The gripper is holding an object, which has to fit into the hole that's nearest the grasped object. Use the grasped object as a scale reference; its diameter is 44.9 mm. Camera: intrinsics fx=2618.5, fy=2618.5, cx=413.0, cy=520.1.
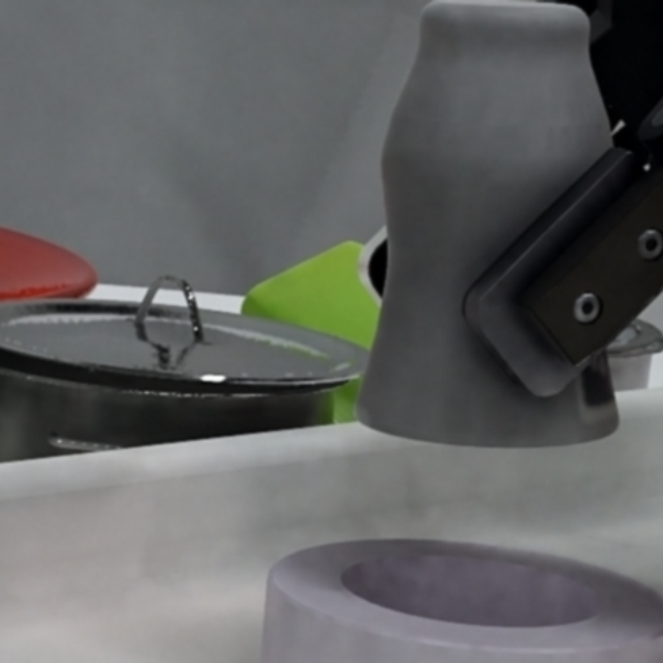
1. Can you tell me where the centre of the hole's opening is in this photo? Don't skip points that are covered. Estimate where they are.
(472, 589)

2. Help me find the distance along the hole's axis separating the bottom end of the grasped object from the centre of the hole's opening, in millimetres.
30.5 mm

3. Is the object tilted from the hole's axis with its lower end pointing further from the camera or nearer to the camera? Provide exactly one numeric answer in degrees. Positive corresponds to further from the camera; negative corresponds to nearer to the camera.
+0.4

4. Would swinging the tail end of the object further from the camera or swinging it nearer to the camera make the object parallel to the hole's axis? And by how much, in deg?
further, 0.4°

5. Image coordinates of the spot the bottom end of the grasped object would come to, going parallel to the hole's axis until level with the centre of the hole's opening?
(467, 594)

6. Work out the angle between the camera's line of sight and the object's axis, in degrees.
78.8°

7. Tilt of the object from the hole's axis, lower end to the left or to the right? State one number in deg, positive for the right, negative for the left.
+3.3

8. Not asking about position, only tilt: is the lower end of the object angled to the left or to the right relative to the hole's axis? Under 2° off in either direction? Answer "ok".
right

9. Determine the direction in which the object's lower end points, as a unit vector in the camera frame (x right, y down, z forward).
[-0.04, 0.97, 0.23]

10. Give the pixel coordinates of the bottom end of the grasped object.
(486, 421)

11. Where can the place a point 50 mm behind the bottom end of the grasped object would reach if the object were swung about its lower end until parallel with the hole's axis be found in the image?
(517, 124)

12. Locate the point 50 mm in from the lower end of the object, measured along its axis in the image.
(499, 123)

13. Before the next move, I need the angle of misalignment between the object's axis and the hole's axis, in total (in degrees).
3.3°
